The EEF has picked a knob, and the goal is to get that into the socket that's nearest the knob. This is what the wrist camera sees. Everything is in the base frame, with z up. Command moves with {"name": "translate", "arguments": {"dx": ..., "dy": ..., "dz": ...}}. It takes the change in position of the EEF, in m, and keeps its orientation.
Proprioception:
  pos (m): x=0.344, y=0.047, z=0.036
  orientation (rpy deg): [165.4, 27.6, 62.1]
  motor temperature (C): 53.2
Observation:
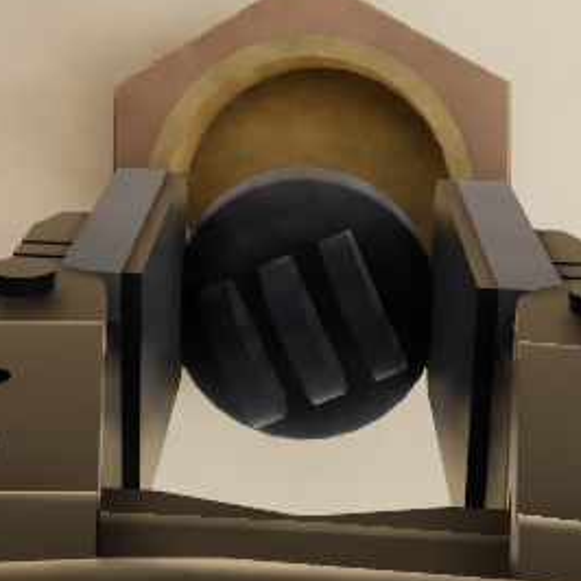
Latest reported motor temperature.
53.2 C
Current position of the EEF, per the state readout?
x=0.344, y=0.047, z=0.036
